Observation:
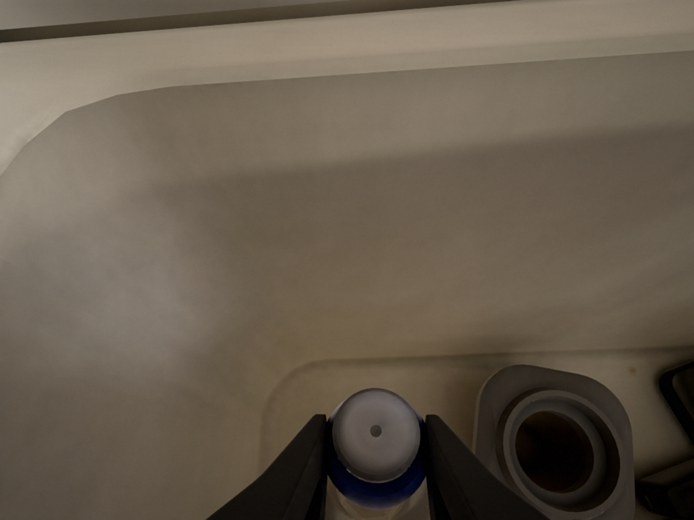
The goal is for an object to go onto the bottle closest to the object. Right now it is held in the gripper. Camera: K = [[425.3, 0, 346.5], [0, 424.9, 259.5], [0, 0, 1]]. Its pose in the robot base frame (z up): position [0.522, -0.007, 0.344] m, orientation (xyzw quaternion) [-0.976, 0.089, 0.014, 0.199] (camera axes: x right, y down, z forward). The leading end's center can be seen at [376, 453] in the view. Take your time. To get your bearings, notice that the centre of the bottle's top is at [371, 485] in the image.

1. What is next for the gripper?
Swing the object's back end 10° down in the image, pivoting on its leading end. Shift the object 0.0017 m left and 0.0098 m down in the image. Then guide it straight on.
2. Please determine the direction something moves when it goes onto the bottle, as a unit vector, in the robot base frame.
[0.00, 0.00, -1.00]
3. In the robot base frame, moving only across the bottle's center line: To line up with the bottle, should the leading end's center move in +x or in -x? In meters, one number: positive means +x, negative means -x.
-0.0033
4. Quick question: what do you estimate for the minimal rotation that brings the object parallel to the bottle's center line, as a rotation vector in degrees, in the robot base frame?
[9, -2, 0]
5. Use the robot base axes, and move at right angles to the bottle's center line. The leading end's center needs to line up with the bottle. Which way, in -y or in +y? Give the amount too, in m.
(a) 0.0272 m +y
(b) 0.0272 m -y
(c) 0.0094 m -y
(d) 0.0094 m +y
c
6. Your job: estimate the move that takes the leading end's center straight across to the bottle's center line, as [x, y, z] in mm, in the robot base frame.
[-3.3, -9.4, 0.0]
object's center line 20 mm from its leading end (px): [375, 439]
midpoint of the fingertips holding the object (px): [375, 433]
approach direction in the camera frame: [0.06, 0.39, 0.92]
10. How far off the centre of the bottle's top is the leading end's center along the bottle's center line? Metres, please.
Unclear when looking along the axis: roughly 0.0180 to 0.0340 m. A look from the side would help.
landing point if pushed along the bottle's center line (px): [376, 450]
